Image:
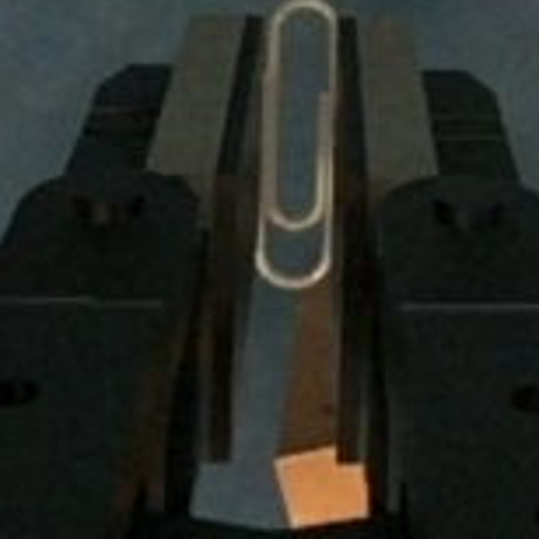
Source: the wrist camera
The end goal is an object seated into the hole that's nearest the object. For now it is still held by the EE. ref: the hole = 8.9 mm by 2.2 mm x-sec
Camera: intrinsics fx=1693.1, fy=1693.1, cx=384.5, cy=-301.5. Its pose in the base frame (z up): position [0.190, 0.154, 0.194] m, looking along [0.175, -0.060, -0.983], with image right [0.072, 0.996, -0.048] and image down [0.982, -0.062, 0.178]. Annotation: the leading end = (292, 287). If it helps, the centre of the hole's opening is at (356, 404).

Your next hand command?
Swing the object's rear end 16° left and 3° away from the camera, pivoting on its leading end. Twist it 3° clockwise, as seen from its rear end. Move the object 3 mm right and 5 mm away from the camera. Then slide it straight in.
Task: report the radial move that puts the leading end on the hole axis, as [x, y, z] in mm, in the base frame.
[-0.3, 1.8, -5.2]
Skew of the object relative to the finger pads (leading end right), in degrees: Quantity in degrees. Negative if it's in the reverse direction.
0
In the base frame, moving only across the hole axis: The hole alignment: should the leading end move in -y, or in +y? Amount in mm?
+y, 2 mm
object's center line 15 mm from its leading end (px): (297, 137)
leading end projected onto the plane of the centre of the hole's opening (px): (334, 439)
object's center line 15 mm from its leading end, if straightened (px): (252, 142)
